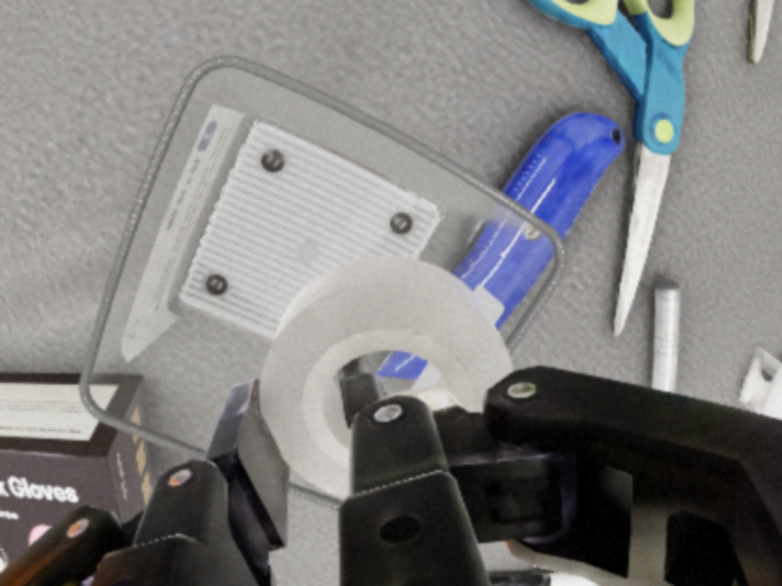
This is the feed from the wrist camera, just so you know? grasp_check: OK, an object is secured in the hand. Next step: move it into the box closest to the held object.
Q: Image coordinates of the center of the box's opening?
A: [312, 326]
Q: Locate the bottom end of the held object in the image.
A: [386, 365]
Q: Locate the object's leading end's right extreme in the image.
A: [498, 350]
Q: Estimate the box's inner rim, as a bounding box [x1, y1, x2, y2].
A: [79, 53, 572, 521]
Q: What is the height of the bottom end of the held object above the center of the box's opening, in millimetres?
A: 5.3 mm
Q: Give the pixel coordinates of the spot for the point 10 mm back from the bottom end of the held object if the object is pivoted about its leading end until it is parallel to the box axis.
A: [393, 385]
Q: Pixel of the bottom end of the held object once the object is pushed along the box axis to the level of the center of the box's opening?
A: [383, 356]
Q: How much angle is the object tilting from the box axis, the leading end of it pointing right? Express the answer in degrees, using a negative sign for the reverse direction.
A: 7
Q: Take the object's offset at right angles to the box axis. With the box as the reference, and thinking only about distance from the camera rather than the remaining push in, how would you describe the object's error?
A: Further from the camera than the target
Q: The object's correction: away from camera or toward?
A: Toward the camera.
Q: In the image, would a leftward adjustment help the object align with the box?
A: Yes
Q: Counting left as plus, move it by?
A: 15.3 mm
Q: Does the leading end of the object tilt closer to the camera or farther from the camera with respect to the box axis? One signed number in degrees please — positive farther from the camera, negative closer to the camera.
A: 0
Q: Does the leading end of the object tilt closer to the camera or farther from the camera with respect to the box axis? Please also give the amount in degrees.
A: 0 degrees
